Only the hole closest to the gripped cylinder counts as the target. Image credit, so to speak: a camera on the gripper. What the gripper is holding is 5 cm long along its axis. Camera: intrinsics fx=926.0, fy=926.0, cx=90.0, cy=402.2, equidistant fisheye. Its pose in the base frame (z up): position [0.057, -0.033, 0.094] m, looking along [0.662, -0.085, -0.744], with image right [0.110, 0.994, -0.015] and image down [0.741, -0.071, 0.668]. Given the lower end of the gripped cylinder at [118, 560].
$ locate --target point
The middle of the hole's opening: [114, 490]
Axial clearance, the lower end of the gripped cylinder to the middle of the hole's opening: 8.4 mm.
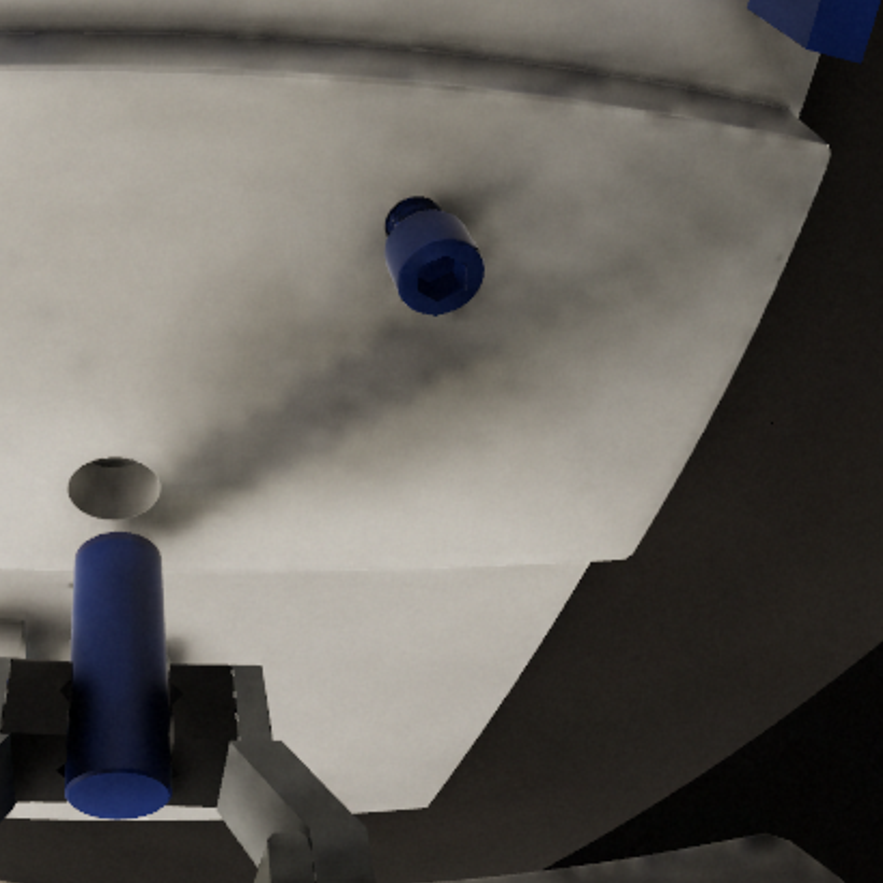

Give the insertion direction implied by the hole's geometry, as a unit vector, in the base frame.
[0.00, 0.00, -1.00]
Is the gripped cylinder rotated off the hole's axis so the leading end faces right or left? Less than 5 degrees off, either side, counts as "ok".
ok
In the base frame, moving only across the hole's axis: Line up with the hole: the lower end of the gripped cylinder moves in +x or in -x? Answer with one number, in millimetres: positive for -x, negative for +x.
10
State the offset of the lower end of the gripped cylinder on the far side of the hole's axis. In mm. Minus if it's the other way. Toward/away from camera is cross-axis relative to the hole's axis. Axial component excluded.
10
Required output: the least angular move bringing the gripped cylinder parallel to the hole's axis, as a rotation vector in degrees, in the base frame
[0, 5, 0]
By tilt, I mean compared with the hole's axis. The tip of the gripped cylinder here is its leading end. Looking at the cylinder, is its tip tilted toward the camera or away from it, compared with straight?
away
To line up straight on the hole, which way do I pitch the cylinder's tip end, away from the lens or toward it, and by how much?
Toward the lens, 5°
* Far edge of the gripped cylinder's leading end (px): [118, 589]
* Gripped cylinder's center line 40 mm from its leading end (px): [118, 743]
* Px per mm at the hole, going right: 5.4
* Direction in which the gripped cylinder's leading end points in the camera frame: [0.02, -0.60, 0.80]
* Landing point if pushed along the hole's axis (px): [117, 526]
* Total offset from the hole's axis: 10 mm
